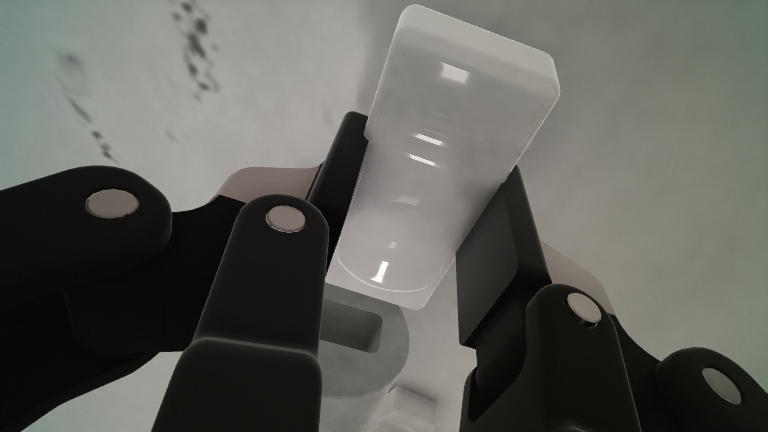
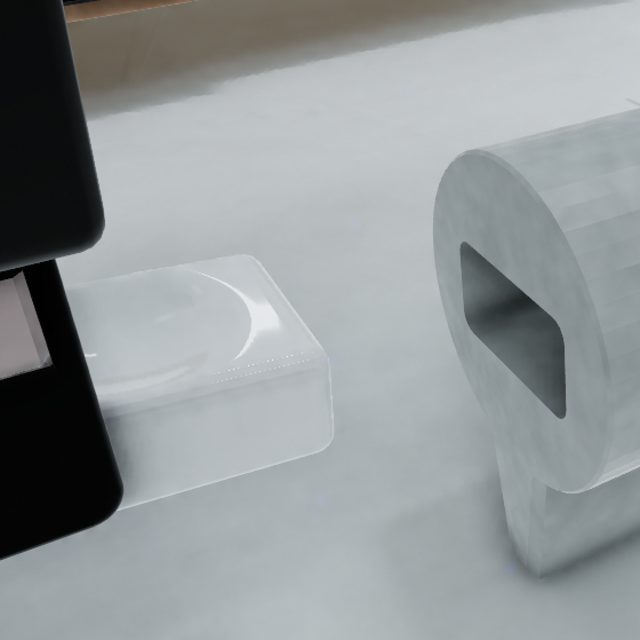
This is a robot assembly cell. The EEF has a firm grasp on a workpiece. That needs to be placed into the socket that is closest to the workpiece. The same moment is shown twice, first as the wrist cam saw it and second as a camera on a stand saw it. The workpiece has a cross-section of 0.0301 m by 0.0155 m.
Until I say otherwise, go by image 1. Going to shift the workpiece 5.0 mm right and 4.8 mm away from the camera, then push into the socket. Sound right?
Not yet. That move goes the wrong way. Tilt the workpiece's back end 7 degrees away from the camera, pivoting on its leading end. Roll it 2 degrees counterclockwise, as seen from its back end. Shift the workpiece 5.0 mm left and 4.8 mm away from the camera. Then guide it straight in.
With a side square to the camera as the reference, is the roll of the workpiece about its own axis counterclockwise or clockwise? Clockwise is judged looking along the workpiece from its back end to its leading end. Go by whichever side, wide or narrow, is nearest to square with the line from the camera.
Counterclockwise
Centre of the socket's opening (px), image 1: [337, 322]
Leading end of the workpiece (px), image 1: [373, 278]
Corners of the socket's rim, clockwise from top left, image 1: [298, 291], [383, 315], [379, 355], [285, 330]
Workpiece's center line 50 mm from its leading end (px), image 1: [439, 136]
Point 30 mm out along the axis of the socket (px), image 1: [362, 261]
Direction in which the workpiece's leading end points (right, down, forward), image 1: [-0.28, 0.68, 0.68]
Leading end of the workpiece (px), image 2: [297, 344]
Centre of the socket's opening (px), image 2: [509, 326]
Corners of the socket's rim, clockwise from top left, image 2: [458, 234], [564, 328], [566, 426], [465, 324]
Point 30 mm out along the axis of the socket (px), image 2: [312, 394]
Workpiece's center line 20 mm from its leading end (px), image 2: [138, 380]
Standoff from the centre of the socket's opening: 29.8 mm
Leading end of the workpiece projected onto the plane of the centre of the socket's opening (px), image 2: [494, 281]
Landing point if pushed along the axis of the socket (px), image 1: [346, 339]
